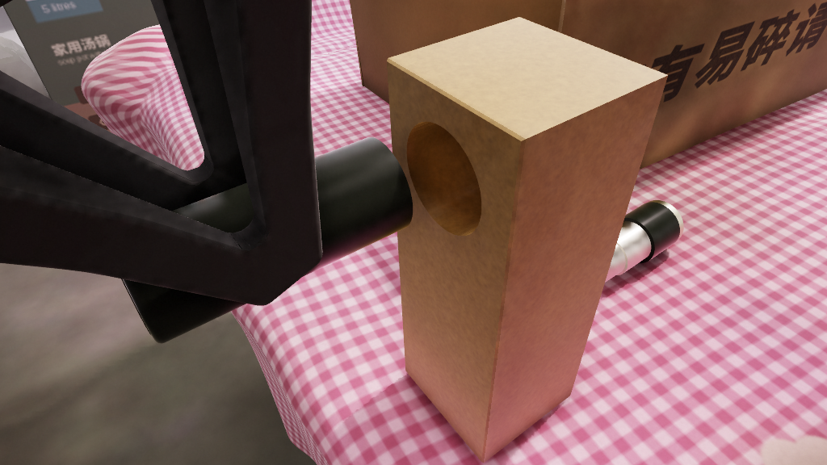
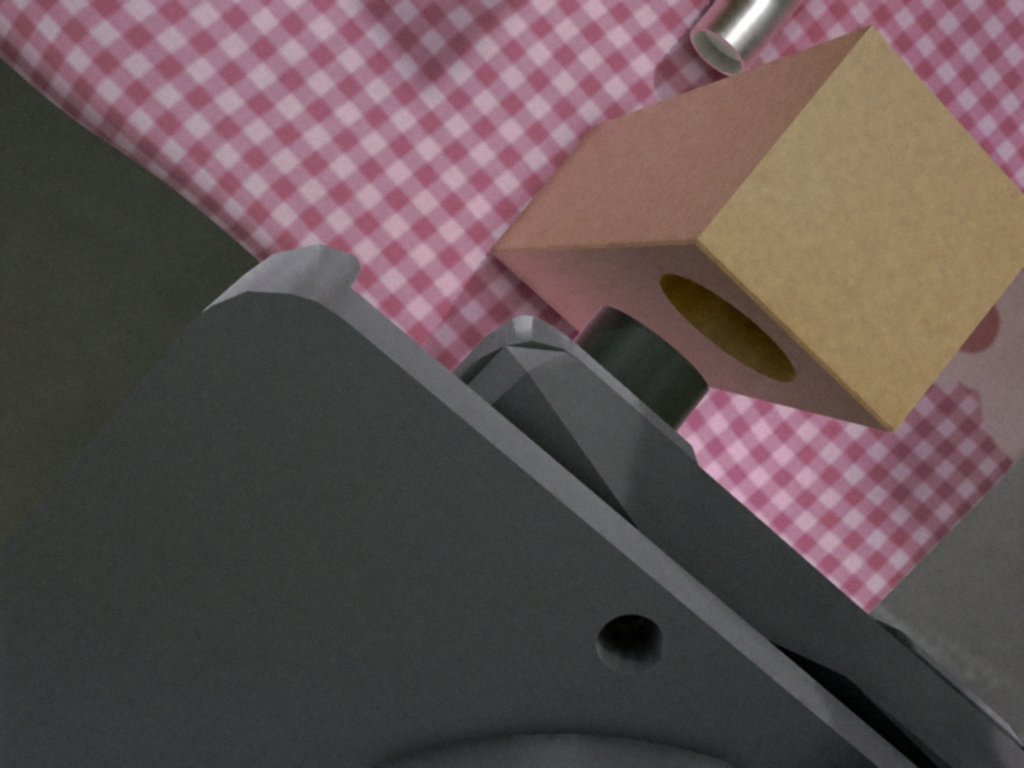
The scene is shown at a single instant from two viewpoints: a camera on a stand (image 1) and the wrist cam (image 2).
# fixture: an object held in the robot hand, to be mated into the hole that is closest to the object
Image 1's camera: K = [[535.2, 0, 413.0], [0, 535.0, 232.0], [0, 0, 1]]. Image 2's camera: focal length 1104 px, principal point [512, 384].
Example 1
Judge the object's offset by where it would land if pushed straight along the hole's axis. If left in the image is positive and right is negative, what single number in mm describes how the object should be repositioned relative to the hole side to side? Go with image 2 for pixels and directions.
-7 mm

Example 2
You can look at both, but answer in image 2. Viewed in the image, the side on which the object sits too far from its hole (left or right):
Left

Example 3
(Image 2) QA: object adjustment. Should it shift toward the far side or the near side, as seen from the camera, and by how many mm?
Far side, 2 mm

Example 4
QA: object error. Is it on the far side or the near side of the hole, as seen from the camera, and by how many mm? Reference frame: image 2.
Near side, 2 mm

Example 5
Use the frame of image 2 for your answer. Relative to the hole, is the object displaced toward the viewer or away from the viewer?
Toward the viewer
